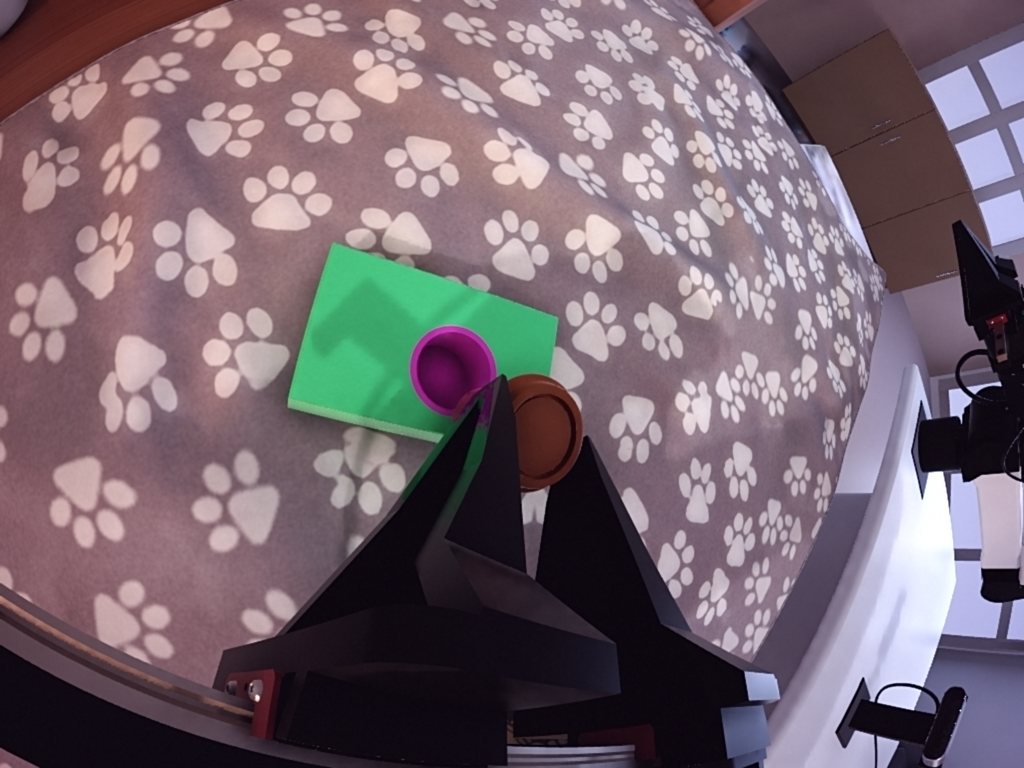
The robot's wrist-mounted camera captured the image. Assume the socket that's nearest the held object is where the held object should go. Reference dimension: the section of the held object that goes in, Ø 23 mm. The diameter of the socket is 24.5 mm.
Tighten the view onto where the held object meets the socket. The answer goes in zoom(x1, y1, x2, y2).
zoom(330, 270, 620, 560)
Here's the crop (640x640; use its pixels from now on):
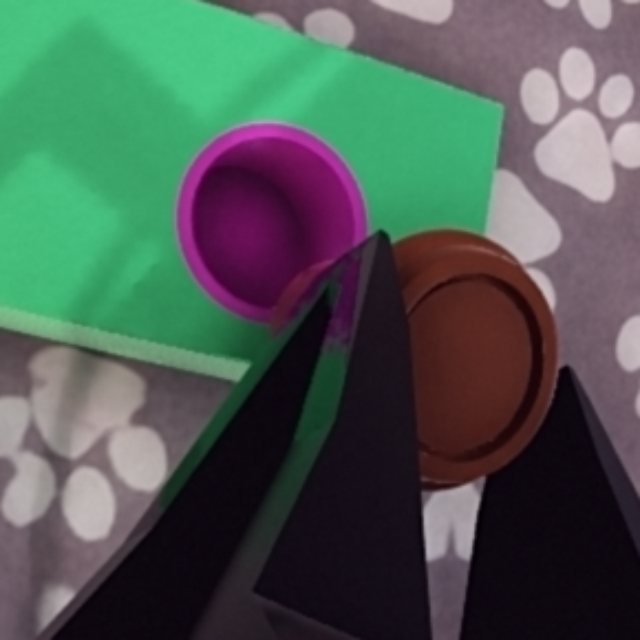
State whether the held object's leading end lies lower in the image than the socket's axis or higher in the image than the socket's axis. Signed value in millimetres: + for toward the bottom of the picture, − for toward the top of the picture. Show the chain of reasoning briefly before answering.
Leading end at x=330, y=331, socket at x=275, y=221
Gap along the axis ≈ 5.0 mm
Pushed straight in, it lands at x=316, y=334
Its miss has a component of 119.7 px toward the bottom of the picture
Scale that way ≈ 7.14 px/mm
Offset = 119.7 / 7.14 = 16.8 mm
Answer: 16.8
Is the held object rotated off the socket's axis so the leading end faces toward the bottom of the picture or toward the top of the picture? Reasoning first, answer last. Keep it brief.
Leading end at x=330, y=331
30 mm back along its center line: x=459, y=366
If it were straight, that would be at x=437, y=313
The difference has a component of 58.0 px toward the bottom of the picture
At about 8.9 px/mm, that's 58.0 / 8.9 = 6.5 mm
Its back end leans asin(6.5 / 30) = 13° that way, so its leading end points toward the top of the picture
Answer: up
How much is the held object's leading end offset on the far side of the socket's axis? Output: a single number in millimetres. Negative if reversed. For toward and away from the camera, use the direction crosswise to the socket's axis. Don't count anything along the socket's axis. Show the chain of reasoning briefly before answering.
Leading end at x=330, y=331, socket at x=275, y=221
Gap along the axis ≈ 5.0 mm
Pushed straight in, it lands at x=316, y=334
Its miss has a component of 6.5 px further from the camera
Scale that way ≈ 6.58 px/mm
Offset = 6.5 / 6.58 = 1.0 mm
Answer: 1.0
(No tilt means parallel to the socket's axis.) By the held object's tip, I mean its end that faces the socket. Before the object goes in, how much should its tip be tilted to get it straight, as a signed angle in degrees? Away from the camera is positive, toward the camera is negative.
+2°
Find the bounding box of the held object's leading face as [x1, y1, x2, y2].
[264, 258, 392, 403]
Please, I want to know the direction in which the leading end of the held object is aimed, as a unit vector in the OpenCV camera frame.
[-0.54, -0.06, 0.84]
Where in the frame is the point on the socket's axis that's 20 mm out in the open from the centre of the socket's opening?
x=331, y=195
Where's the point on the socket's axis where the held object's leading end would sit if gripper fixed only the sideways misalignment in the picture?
x=287, y=216
